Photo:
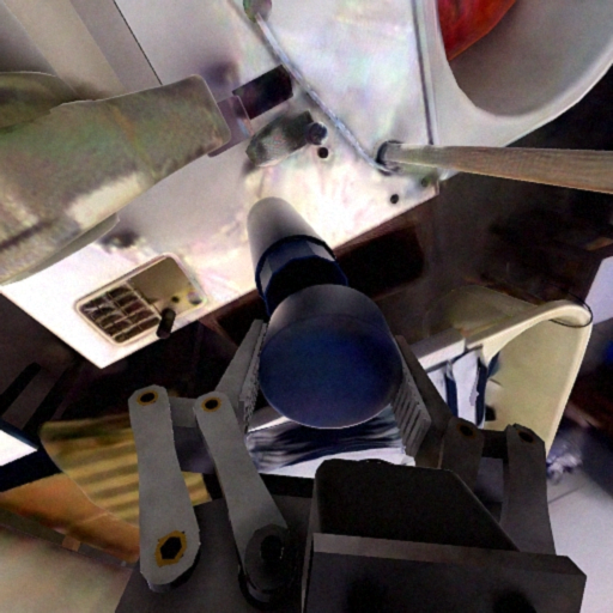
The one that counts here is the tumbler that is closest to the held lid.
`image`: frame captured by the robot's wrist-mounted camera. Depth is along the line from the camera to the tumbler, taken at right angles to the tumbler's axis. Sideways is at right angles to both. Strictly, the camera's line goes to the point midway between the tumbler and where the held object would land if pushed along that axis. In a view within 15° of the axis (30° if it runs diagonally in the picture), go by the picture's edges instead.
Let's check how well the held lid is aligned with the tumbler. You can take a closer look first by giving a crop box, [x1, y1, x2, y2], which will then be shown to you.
[220, 190, 460, 430]
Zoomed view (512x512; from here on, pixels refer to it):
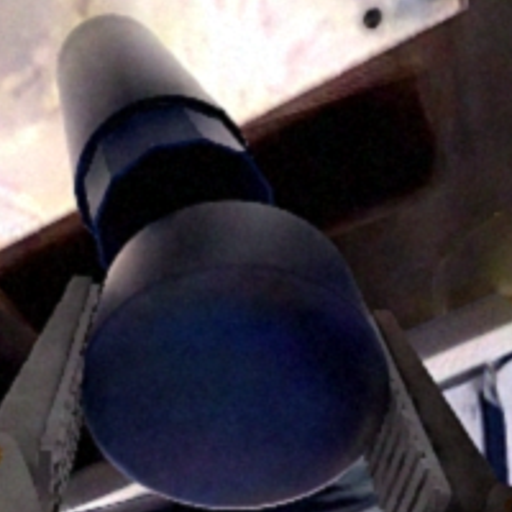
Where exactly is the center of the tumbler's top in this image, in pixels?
(186, 226)
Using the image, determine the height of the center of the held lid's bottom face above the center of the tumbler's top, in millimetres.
43.1 mm
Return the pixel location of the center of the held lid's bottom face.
(227, 316)
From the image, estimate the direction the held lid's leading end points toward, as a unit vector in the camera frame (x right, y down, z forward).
[0.03, -0.46, 0.89]
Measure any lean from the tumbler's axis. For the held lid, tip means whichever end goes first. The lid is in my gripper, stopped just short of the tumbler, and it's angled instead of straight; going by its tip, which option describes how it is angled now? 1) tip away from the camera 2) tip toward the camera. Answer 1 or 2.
1
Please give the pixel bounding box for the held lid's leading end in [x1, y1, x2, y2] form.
[101, 199, 356, 412]
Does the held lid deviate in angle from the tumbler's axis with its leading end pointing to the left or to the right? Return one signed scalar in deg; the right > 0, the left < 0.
12.2
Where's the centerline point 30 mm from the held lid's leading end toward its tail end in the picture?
(232, 395)
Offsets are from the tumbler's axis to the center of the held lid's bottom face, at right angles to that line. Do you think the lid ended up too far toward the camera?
No
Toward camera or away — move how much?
3.5 mm toward the camera.
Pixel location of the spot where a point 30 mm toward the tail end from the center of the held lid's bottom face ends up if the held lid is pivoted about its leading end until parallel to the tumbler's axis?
(267, 399)
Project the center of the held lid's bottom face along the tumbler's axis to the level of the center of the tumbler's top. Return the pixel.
(189, 235)
